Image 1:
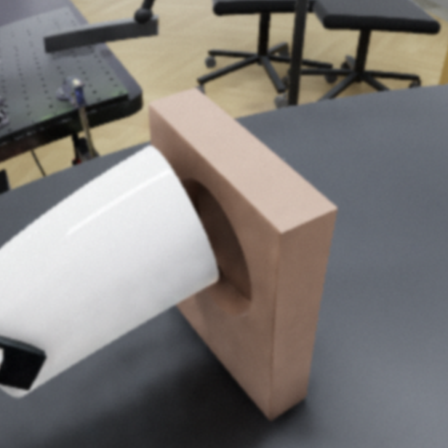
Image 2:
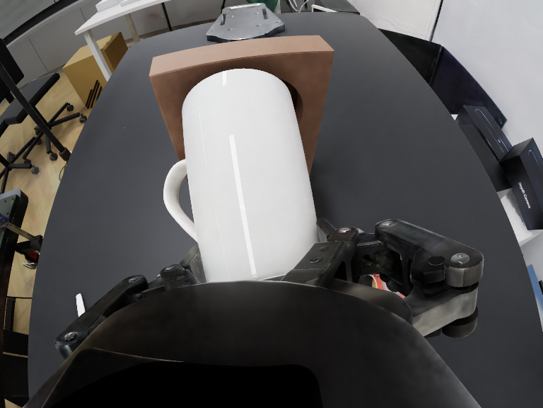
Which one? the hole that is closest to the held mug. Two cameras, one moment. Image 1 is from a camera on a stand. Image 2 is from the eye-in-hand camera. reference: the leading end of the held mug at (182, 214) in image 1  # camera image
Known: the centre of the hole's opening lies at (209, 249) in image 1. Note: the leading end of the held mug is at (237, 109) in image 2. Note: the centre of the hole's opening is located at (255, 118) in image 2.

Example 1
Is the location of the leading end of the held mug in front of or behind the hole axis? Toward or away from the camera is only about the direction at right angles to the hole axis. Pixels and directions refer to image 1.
in front
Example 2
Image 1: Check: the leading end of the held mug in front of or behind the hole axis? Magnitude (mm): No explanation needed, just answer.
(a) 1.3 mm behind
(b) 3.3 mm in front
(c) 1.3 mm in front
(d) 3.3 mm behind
b
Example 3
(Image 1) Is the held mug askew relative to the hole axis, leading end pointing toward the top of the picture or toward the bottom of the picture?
up
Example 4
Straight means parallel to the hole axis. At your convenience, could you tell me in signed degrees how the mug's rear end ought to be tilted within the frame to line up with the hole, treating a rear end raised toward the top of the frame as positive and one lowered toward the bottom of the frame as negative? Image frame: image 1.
+5.1°
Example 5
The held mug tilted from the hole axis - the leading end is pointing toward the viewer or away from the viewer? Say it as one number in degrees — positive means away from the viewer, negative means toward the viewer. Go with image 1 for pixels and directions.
-10.0
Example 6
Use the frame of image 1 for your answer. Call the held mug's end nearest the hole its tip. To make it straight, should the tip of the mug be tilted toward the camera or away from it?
The tip should be tilted 10.0° away from the camera.
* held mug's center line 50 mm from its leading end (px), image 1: (103, 261)
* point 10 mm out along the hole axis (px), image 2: (257, 126)
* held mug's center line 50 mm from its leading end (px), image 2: (246, 164)
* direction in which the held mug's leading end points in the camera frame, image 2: [-0.18, -0.92, 0.34]
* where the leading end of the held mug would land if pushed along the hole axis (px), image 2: (235, 103)
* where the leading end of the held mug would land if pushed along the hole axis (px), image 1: (195, 208)
